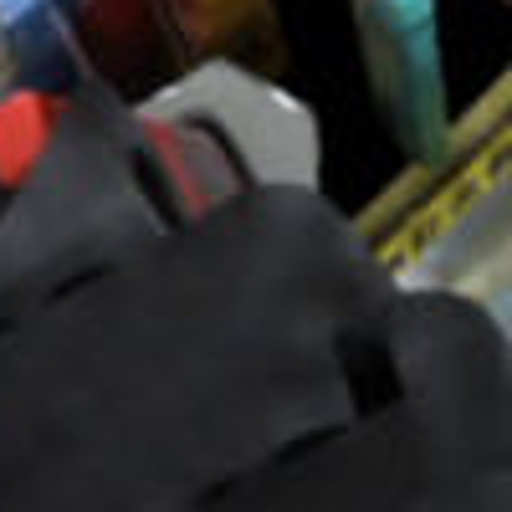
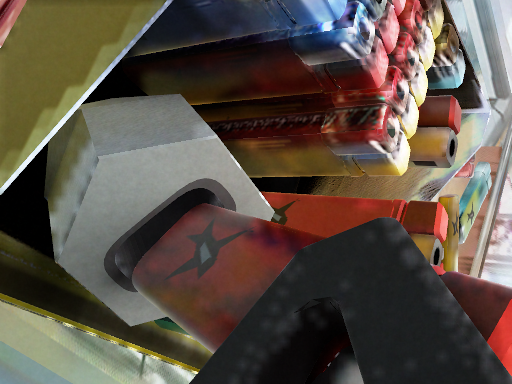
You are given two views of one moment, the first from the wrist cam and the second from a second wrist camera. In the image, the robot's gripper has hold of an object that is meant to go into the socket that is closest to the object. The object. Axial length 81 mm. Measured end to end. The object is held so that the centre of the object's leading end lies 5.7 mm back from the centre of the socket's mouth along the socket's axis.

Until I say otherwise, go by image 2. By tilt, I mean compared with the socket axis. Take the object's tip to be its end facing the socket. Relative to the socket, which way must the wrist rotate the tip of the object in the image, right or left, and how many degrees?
Right, 14 degrees
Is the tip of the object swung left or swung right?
It's swung left.
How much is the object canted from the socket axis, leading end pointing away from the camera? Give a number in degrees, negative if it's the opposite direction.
+14
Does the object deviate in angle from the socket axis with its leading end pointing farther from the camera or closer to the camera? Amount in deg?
farther, 14°
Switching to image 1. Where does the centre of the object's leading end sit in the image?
[215, 187]
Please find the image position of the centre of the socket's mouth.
[216, 181]
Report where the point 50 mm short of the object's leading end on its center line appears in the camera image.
[116, 180]
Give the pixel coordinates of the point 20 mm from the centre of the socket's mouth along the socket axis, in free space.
[213, 198]
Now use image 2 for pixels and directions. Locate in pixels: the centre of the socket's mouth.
[171, 236]
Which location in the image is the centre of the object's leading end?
[176, 249]
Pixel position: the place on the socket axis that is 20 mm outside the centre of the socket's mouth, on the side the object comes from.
[195, 286]
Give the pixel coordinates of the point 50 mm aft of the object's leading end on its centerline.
[309, 317]
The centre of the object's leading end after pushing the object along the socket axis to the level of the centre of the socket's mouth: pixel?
[170, 236]
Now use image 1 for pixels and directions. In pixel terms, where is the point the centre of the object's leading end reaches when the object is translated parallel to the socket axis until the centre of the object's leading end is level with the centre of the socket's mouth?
[216, 182]
